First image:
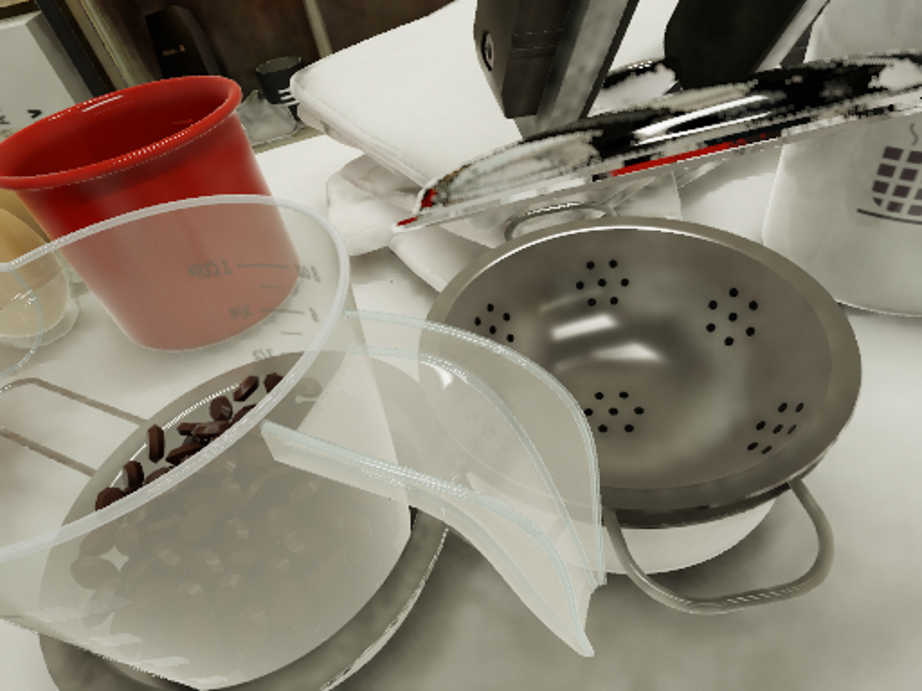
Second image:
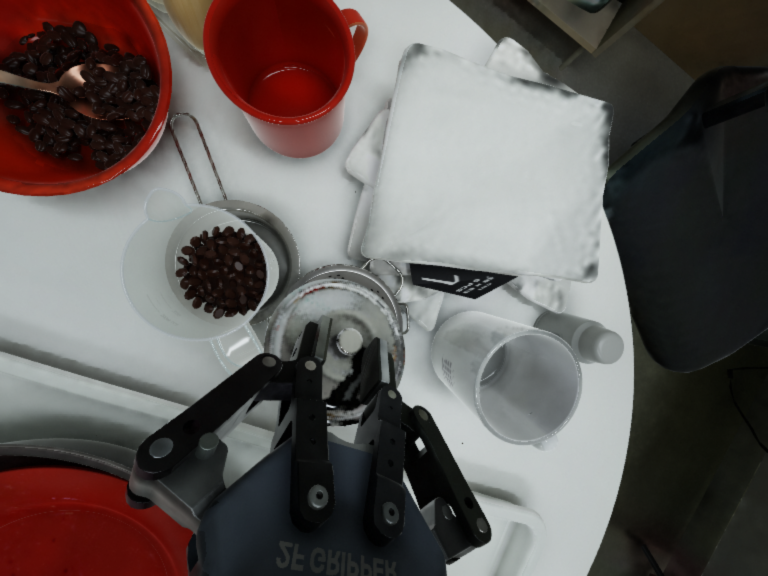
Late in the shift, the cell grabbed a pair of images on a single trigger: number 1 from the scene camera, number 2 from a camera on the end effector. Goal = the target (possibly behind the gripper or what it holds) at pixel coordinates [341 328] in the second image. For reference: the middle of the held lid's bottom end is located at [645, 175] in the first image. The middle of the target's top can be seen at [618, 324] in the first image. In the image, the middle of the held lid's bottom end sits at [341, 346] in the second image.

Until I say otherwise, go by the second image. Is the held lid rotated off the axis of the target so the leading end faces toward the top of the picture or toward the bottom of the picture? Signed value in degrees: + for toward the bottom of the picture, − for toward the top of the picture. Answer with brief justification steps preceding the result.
Leading end at [341, 346]
10 mm back along its center line: [346, 343]
If it were straight, that would be at [341, 350]
The difference has a component of 6.2 px toward the top of the picture
At about 1.55 px/mm, that's 6.2 / 1.55 = 4.0 mm
Its rear end leans asin(4.0 / 10) = 24° that way, so its leading end points toward the bottom of the picture
So: 24
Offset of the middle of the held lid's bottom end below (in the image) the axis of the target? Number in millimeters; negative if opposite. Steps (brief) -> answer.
Leading end at [341, 346], target at [341, 328]
Gap along the axis ≈ 40.7 mm
Pushed straight on, it lands at [340, 333]
Its miss has a component of 5.7 px toward the bottom of the picture
Scale that way ≈ 1.24 px/mm
Offset = 5.7 / 1.24 = 4.6 mm
So: 4.6
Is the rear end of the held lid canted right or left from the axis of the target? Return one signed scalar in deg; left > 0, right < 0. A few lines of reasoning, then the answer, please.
Leading end at [341, 346]
10 mm back along its center line: [346, 343]
If it were straight, that would be at [341, 350]
The difference has a component of 4.9 px right
At about 1.59 px/mm, that's 4.9 / 1.59 = 3.1 mm
Its rear end leans asin(3.1 / 10) = 18° that way, so its leading end points left
So: -18
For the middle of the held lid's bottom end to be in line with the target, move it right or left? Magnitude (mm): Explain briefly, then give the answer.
Leading end at [341, 346], target at [341, 328]
Gap along the axis ≈ 40.7 mm
Pushed straight on, it lands at [340, 333]
Its miss has a component of 1.4 px left
Scale that way ≈ 1.27 px/mm
Offset = 1.4 / 1.27 = 1.1 mm
So: Right, 1.1 mm
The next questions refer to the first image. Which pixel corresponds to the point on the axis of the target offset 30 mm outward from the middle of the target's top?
[623, 217]
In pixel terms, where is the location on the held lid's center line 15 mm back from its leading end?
[633, 91]
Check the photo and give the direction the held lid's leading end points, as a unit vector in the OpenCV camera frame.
[0.22, 0.95, 0.21]
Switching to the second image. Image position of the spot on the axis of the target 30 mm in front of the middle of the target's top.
[342, 336]
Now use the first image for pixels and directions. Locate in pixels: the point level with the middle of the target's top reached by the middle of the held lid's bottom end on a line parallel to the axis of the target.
[633, 334]
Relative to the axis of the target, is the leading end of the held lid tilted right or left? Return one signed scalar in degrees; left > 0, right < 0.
-12
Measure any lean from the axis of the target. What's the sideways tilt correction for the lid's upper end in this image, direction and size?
Right, 12°
